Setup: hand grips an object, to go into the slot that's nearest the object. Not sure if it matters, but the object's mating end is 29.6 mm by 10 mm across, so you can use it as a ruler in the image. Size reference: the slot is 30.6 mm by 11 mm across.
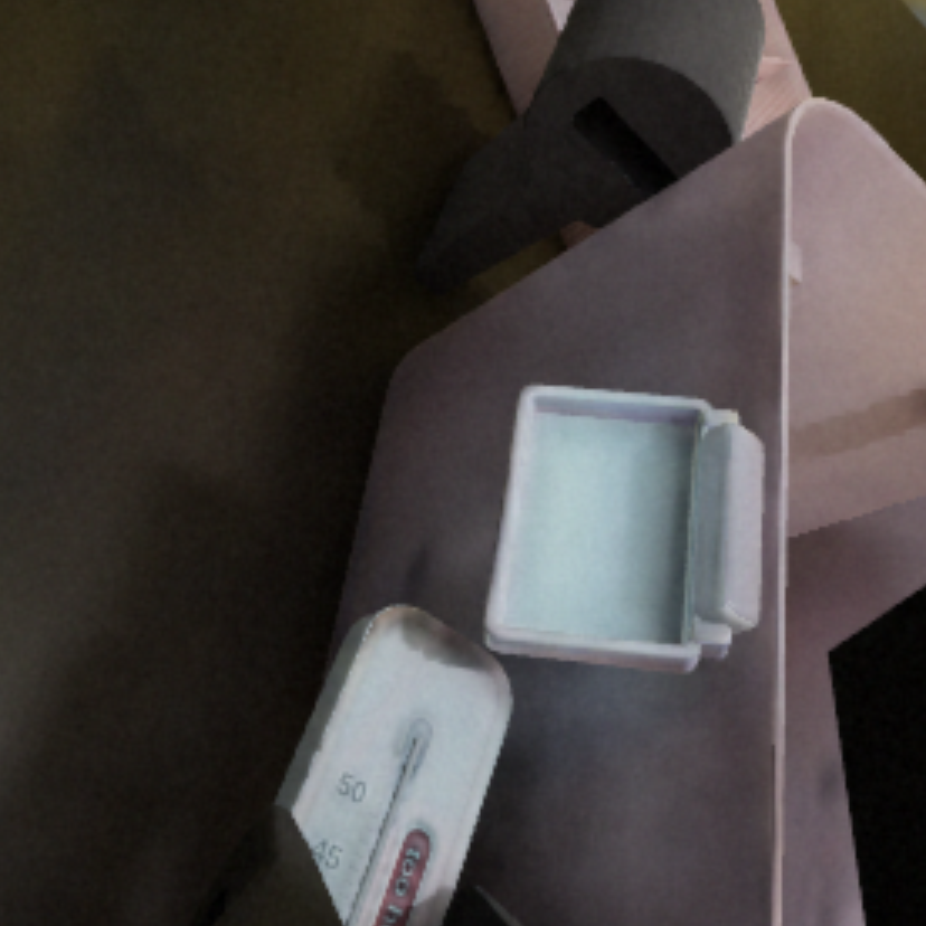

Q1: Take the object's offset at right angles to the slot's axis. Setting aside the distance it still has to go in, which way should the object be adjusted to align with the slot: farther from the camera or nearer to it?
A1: Farther
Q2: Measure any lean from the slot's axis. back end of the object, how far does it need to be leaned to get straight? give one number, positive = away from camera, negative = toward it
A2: -4°
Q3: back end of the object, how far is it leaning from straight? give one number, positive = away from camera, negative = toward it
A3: +4°
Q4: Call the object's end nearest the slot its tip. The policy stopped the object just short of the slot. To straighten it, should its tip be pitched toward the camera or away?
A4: Its tip should be pitched away from the camera.
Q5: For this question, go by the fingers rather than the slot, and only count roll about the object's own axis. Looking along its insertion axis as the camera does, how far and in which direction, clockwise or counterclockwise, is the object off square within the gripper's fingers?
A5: It's 6° clockwise off square in the fingers.
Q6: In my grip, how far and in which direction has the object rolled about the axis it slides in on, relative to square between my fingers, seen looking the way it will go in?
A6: 6° clockwise
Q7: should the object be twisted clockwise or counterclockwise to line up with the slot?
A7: clockwise
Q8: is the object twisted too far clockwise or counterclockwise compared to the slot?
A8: counterclockwise
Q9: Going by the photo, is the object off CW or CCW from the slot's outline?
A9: It's off 5° CCW.
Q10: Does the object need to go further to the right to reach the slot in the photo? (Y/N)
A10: Y
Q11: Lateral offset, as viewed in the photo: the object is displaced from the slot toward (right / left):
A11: Left
